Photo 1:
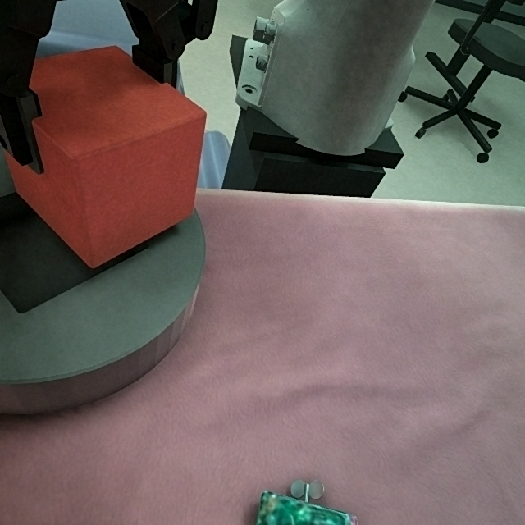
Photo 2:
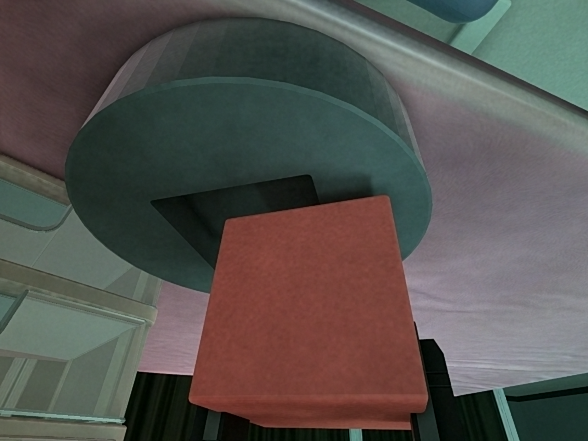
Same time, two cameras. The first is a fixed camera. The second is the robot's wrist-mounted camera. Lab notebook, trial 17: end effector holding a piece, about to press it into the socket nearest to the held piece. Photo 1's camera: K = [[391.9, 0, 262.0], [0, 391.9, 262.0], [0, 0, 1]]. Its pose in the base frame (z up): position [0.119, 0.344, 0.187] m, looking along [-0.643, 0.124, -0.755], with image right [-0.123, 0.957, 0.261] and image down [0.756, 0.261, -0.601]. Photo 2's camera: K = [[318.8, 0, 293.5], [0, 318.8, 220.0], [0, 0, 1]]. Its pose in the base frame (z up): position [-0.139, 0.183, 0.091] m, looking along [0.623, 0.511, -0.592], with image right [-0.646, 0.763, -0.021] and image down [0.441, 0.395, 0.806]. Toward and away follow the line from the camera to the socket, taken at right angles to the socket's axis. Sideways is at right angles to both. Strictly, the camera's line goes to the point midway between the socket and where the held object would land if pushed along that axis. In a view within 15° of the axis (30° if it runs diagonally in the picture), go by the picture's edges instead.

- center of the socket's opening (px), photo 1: (52, 232)
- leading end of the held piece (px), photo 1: (108, 204)
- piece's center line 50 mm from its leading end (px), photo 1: (102, 130)
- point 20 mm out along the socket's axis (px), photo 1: (46, 207)
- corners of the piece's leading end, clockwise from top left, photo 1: (15, 192), (121, 153), (193, 215), (92, 271)
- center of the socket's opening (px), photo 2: (255, 236)
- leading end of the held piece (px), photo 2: (319, 251)
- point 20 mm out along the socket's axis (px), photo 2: (251, 271)
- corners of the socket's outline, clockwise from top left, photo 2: (147, 200), (310, 173), (338, 263), (220, 275)
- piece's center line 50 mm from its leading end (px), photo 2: (321, 358)
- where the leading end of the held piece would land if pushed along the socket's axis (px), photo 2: (319, 234)
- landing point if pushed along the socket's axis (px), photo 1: (109, 216)

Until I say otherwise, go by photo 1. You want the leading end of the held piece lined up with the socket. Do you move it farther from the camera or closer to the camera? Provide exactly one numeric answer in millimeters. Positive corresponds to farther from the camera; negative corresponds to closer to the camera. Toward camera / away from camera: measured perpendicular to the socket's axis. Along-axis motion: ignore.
-9.9

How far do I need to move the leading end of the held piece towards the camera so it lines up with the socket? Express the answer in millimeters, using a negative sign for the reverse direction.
9.9

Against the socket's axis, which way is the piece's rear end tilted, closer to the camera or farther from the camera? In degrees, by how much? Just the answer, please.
farther, 1.3 deg

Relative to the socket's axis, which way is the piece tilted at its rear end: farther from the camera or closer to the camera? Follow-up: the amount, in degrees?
farther, 1.3 deg
